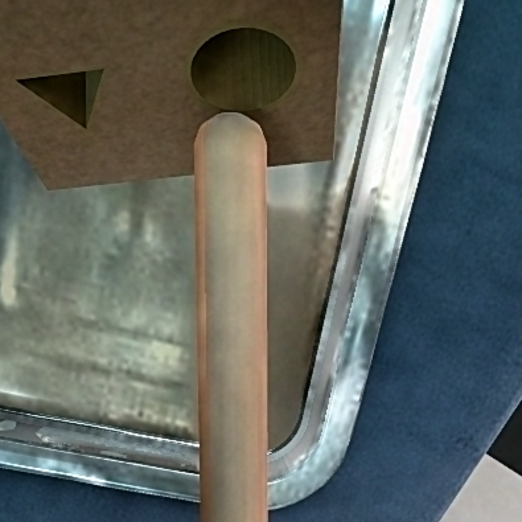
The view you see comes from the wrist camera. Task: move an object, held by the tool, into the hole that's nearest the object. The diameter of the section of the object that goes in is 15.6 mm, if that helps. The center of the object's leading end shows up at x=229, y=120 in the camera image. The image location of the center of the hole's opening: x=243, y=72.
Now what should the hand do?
Swing the object's back end 2.1 degrees right and 14.0 degrees closer to the camera, pivoting on its leading end. Shift the object 3.2 mm right and 7.2 mm closer to the camera. Then guide it straight in.
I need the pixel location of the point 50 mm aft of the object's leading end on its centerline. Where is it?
x=232, y=358
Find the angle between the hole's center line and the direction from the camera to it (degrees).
49.5 degrees
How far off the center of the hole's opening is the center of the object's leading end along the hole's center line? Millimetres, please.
4.9 mm
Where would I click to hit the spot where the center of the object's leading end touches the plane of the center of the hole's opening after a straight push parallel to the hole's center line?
x=229, y=99
